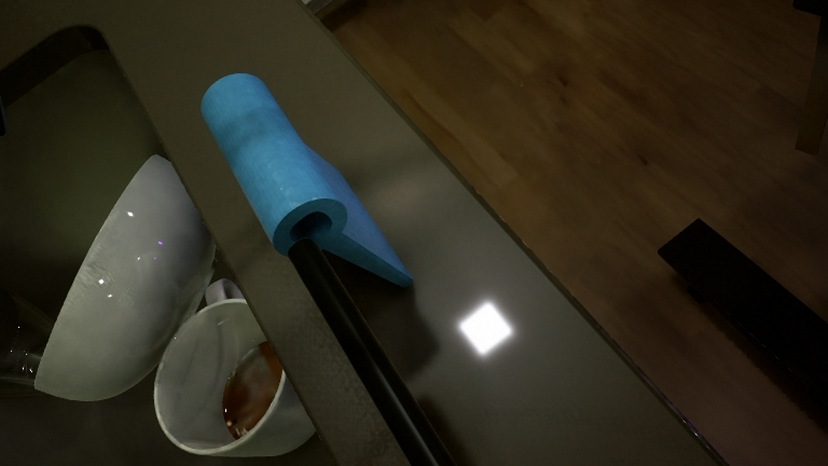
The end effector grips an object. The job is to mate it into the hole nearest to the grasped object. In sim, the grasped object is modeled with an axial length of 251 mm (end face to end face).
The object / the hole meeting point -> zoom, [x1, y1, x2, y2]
[200, 150, 360, 310]
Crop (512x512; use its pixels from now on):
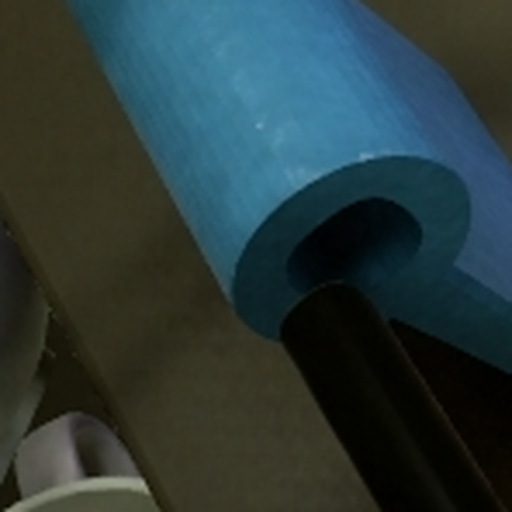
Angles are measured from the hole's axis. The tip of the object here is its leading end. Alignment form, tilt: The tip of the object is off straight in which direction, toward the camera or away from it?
The tip is off straight by 3.5° away from the camera.
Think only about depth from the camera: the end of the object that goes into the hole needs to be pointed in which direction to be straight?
Toward the camera
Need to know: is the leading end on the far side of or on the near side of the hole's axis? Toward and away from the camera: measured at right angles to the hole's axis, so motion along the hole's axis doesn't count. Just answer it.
near side
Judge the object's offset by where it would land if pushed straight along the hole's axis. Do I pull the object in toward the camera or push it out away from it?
Push it out away from the camera, 6.6 mm.
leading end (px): (321, 312)
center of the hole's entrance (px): (354, 253)
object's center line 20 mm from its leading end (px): (425, 482)
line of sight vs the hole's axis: 52.2 degrees
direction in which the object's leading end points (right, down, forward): [-0.50, -0.64, 0.59]
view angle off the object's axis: 49.6 degrees
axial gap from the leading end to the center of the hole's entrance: 8.7 mm
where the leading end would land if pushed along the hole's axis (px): (280, 240)
